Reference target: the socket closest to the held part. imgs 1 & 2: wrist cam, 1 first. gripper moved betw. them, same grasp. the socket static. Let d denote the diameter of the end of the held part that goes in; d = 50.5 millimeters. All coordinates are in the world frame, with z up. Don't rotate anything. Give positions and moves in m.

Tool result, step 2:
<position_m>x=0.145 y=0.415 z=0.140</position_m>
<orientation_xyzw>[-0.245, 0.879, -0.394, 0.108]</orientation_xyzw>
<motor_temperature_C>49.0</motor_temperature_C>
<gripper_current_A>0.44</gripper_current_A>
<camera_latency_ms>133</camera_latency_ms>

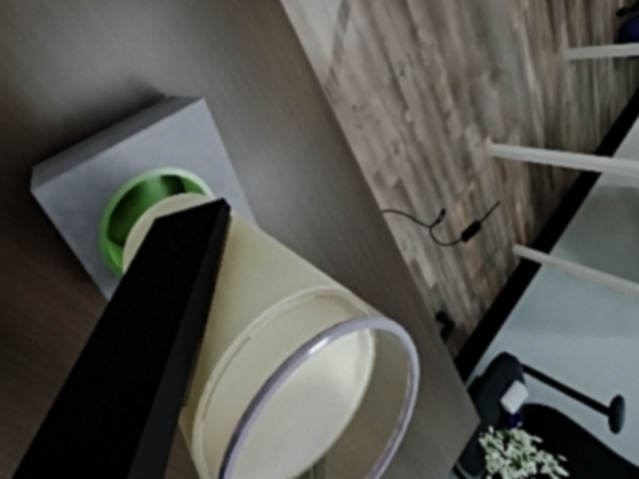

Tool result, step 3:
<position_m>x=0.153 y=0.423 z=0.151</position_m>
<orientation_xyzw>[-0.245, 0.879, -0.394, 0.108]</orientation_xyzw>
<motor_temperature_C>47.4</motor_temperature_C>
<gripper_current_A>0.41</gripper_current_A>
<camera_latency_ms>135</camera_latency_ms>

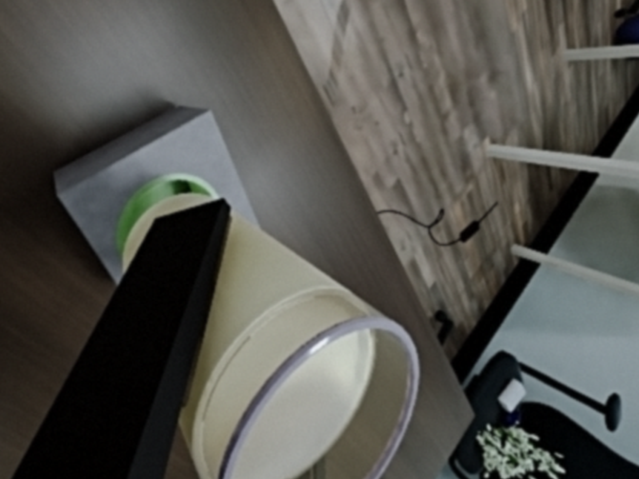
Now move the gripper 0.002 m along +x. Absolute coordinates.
x=0.155 y=0.423 z=0.151
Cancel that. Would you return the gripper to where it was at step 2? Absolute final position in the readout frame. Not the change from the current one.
x=0.145 y=0.415 z=0.140
